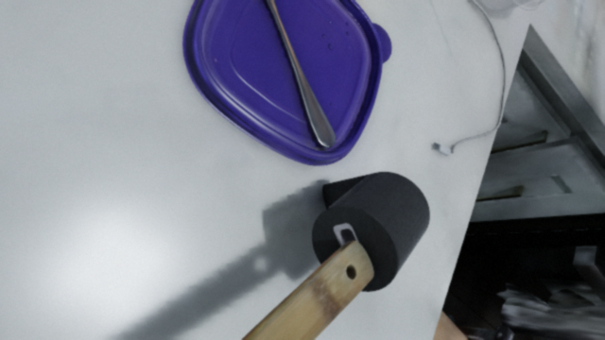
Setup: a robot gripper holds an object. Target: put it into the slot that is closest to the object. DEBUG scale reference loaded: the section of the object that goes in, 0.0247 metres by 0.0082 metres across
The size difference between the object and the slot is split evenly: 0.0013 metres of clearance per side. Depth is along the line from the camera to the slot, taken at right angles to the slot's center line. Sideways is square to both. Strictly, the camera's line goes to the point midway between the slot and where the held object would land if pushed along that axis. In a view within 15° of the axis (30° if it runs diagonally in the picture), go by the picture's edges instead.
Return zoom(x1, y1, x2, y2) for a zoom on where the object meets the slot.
zoom(280, 190, 430, 340)
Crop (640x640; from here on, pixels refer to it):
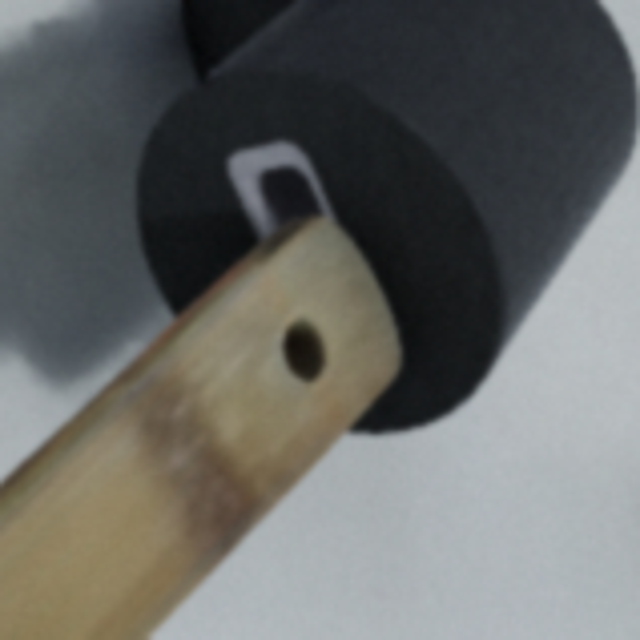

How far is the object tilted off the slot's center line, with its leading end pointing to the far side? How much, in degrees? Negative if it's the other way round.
-6

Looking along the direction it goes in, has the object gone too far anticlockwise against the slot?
Yes

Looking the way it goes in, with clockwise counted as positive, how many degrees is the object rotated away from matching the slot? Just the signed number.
-5

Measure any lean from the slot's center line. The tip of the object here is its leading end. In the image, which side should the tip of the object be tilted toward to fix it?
Left

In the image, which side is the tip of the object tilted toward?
Right
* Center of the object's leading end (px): (358, 279)
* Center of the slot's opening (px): (308, 256)
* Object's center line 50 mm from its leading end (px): (137, 493)
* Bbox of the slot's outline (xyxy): [238, 161, 380, 348]
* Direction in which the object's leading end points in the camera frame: [0.62, -0.35, 0.70]

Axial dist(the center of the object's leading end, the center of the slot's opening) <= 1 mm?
Yes
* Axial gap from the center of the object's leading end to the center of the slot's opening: 1 mm
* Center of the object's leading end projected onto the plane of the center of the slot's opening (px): (360, 277)
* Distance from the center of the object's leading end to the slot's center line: 8 mm
